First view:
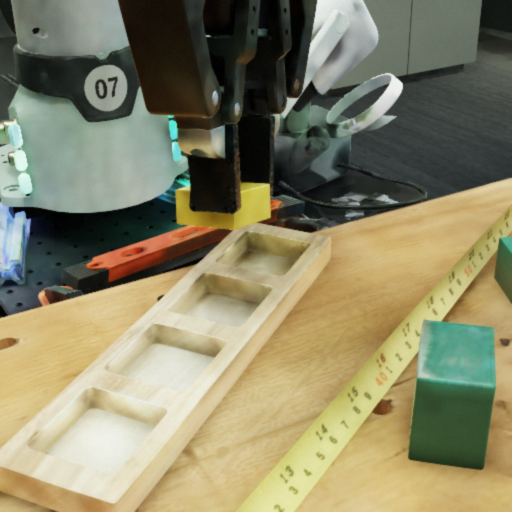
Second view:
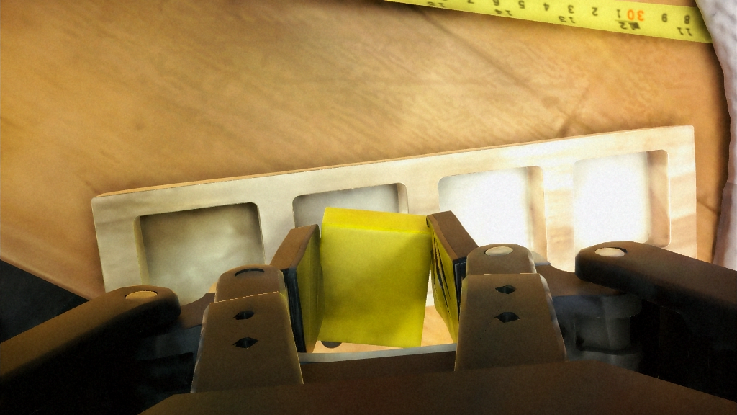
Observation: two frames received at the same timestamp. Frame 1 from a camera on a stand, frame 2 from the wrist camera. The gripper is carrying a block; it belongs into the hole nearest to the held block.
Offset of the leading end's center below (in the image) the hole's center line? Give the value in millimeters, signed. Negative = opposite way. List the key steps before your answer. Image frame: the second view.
Leading end at (372, 266), hole at (355, 243)
Gap along the axis ≈ 39.5 mm
Pushed straight in, it lands at (348, 238)
Its miss has a component of 5.8 px up in the image
Scale that way ≈ 2.88 px/mm
Offset = 5.8 / 2.88 = 2.0 mm
So: -2.0

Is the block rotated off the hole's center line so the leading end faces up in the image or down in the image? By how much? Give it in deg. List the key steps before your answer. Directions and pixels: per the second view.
Leading end at (372, 266)
10 mm back along its center line: (372, 280)
If it were straight, that would be at (379, 275)
The difference has a component of 5.1 px down in the image
At about 3.74 px/mm, that's 5.1 / 3.74 = 1.4 mm
Its back end leans asin(1.4 / 10) = 8° that way, so its leading end points up in the image
So: up, 8°

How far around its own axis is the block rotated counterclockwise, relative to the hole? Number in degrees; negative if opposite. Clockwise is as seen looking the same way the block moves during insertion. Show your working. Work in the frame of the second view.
Across its leading end, its midline runs from (321, 262) to (422, 270)
Matched to the hole, that would run from (321, 270) to (422, 261)
So it's rolled about 11° clockwise
So: -11

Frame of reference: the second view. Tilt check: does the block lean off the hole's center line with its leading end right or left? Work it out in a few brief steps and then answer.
Leading end at (372, 266)
10 mm back along its center line: (372, 280)
If it were straight, that would be at (379, 275)
The difference has a component of 7.2 px left
At about 3.76 px/mm, that's 7.2 / 3.76 = 1.9 mm
Its back end leans asin(1.9 / 10) = 11° that way, so its leading end points right
So: right
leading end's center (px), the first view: (224, 221)
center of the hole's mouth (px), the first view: (221, 298)
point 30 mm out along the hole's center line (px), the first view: (218, 241)
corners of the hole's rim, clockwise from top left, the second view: (290, 196), (405, 181), (415, 288), (305, 306)
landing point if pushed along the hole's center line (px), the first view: (227, 297)

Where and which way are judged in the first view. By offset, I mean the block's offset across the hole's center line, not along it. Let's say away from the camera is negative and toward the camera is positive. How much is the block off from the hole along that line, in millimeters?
-0.8 mm

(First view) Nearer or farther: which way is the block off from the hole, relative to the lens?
Farther
